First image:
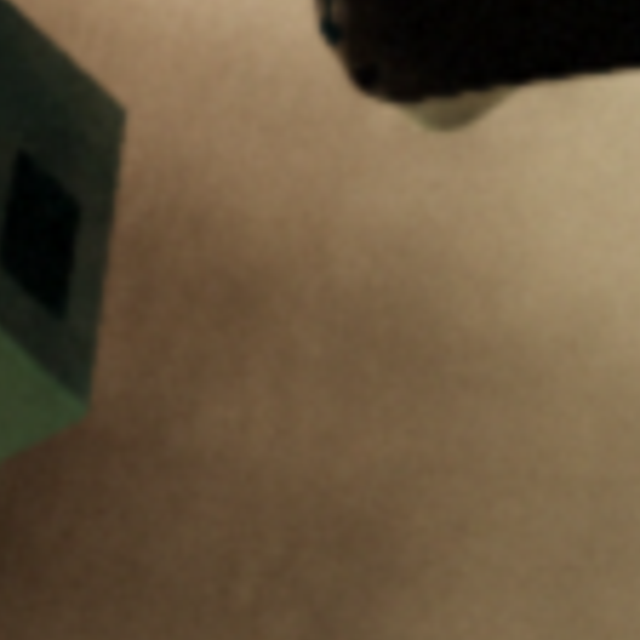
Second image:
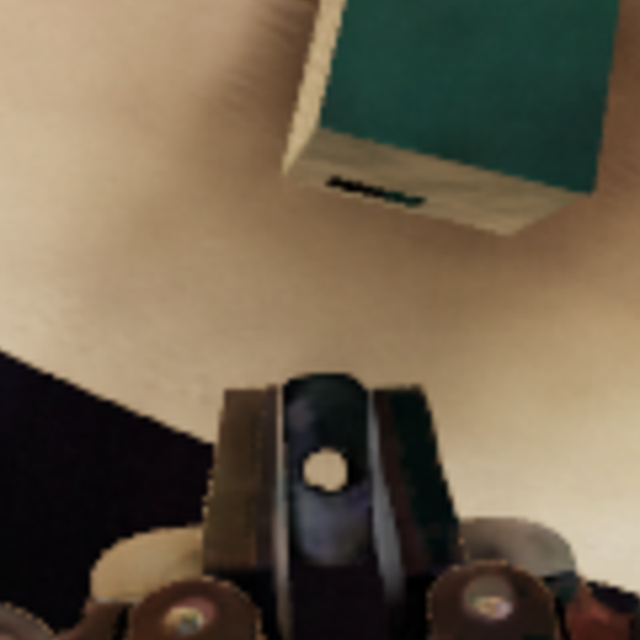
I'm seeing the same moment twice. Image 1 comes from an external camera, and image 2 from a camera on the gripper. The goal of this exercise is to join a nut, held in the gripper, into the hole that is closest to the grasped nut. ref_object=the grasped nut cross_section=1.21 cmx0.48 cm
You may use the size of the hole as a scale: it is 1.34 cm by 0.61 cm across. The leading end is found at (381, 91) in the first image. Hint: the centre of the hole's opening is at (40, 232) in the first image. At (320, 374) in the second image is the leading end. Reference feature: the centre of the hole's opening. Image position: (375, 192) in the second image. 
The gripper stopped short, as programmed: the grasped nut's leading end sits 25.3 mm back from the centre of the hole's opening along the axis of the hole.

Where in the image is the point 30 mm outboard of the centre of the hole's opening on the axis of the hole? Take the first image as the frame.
(416, 9)

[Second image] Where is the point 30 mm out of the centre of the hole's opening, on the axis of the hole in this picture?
(330, 411)

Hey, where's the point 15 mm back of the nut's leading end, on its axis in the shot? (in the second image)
(326, 486)

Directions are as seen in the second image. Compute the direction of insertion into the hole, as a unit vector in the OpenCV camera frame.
[0.20, -0.92, 0.33]

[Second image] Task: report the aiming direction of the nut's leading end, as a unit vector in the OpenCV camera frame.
[-0.05, -0.95, 0.32]

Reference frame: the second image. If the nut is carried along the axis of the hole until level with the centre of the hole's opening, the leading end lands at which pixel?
(358, 193)

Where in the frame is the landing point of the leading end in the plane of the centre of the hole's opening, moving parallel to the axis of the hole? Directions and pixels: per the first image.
(65, 275)

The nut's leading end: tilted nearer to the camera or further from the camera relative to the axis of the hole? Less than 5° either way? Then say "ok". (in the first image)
Nearer

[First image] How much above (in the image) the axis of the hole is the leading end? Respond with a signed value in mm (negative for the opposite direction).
-3.2

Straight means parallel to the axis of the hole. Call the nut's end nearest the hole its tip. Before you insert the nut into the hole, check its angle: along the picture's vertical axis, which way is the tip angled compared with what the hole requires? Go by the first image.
Down
